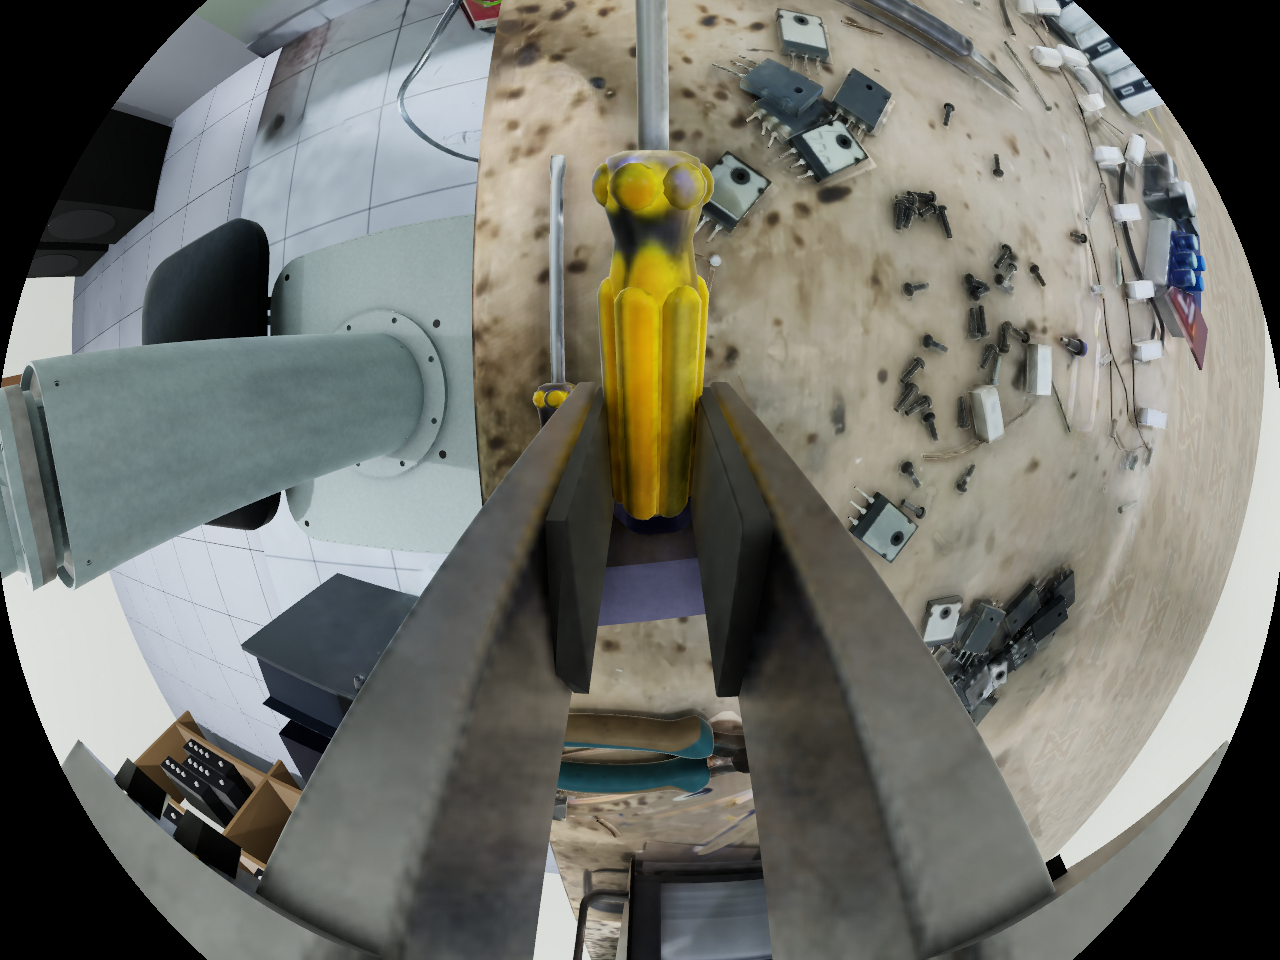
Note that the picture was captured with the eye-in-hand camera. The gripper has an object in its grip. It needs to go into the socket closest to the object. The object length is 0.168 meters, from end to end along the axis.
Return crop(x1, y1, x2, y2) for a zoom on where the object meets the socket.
crop(360, 140, 900, 680)
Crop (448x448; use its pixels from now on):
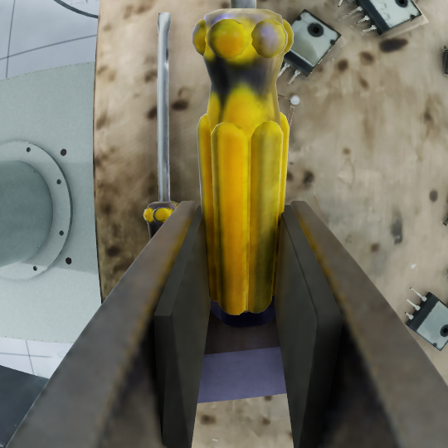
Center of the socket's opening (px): (244, 303)
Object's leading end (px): (242, 297)
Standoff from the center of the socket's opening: 3.7 mm
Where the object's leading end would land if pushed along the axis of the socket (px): (242, 307)
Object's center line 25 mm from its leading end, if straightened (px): (241, 213)
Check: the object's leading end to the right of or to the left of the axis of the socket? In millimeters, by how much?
0.7 mm left
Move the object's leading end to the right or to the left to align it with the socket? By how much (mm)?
0.7 mm right
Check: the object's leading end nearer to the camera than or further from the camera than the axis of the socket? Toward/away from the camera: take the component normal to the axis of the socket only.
Nearer
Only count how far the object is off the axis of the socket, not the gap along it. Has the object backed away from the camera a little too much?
No
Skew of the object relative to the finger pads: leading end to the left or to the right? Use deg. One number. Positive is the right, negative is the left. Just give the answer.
0
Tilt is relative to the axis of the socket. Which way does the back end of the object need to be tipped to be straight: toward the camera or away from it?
The back end needs to be tipped away from the camera.
